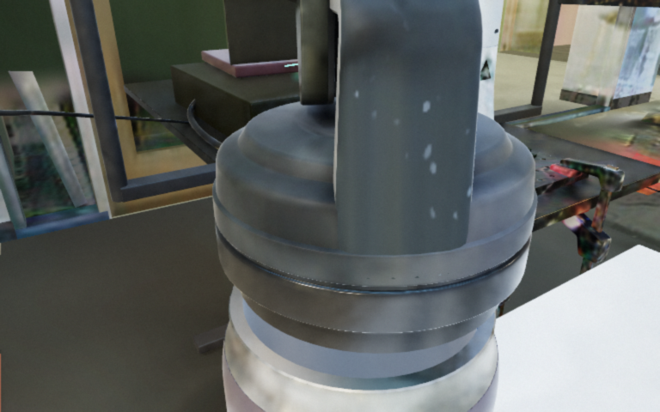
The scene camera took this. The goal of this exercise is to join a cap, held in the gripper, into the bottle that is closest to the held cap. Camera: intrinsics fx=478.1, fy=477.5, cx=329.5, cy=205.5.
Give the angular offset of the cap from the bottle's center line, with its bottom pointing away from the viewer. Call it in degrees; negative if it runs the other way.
0
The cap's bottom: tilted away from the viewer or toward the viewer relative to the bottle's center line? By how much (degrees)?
0°
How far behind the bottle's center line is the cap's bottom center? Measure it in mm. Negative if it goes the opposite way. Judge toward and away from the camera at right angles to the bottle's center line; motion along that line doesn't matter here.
-9.6
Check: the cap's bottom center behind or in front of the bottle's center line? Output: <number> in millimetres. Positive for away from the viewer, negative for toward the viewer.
-9.6
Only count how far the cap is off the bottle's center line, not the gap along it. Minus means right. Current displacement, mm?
-1.9 mm
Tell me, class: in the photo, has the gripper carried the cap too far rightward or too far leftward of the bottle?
It has carried it too far rightward.
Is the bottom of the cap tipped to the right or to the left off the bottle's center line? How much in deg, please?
0°
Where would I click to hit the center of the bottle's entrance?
[360, 291]
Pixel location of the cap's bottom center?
[367, 262]
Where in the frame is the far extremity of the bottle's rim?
[362, 235]
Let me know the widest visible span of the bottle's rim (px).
238 px
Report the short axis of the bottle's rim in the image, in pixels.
141 px
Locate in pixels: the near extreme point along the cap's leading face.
[365, 353]
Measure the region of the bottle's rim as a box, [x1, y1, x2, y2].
[242, 236, 479, 377]
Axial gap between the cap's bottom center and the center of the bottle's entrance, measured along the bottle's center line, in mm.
16.1 mm
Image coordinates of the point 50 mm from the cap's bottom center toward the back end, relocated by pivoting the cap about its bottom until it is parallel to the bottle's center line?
[375, 72]
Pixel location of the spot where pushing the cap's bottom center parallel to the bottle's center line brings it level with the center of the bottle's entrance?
[365, 311]
